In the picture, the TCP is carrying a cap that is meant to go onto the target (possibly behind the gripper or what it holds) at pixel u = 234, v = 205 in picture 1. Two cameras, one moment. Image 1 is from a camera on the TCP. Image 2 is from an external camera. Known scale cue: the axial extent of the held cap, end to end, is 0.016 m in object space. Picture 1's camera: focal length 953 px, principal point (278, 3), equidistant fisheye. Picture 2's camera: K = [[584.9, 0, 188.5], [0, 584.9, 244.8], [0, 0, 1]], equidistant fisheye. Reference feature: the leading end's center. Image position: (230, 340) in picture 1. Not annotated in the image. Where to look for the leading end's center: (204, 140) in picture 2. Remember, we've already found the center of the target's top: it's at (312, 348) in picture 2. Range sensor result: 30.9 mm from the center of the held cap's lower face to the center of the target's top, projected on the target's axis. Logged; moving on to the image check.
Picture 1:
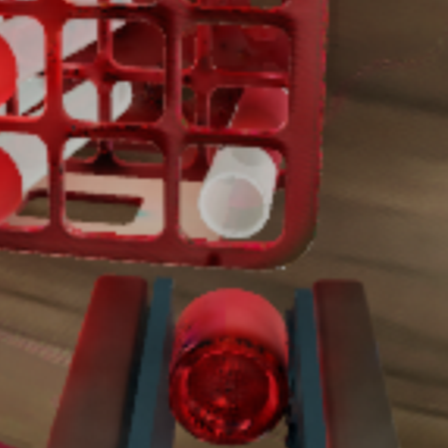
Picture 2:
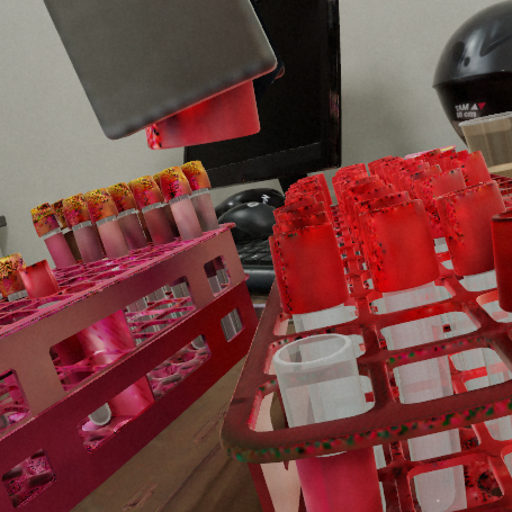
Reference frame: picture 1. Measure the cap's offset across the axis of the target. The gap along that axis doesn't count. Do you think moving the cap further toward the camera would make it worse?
No
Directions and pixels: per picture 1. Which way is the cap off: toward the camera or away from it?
Away from the camera, 6.0 mm.
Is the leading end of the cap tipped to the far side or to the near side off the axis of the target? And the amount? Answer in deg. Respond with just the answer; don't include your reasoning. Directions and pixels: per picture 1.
far side, 7 degrees
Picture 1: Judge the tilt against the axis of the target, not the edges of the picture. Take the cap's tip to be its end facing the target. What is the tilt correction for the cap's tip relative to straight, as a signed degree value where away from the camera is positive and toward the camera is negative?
-7°
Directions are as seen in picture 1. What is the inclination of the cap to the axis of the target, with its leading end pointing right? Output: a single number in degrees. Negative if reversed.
-3
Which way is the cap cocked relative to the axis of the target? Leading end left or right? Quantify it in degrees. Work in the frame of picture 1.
left, 3 degrees
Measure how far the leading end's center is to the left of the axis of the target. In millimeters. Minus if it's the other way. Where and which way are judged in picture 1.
-4.3
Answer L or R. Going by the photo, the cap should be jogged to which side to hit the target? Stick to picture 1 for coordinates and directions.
L
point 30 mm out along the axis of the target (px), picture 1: (209, 289)
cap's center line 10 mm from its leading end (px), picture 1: (229, 372)
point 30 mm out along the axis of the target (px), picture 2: (259, 133)
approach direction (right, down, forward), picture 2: [0.26, 0.96, 0.12]
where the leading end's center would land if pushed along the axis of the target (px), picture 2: (262, 365)
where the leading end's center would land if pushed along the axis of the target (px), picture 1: (251, 246)
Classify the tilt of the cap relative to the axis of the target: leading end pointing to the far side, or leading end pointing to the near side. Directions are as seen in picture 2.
far side
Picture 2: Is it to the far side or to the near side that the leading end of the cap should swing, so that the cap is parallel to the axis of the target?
near side
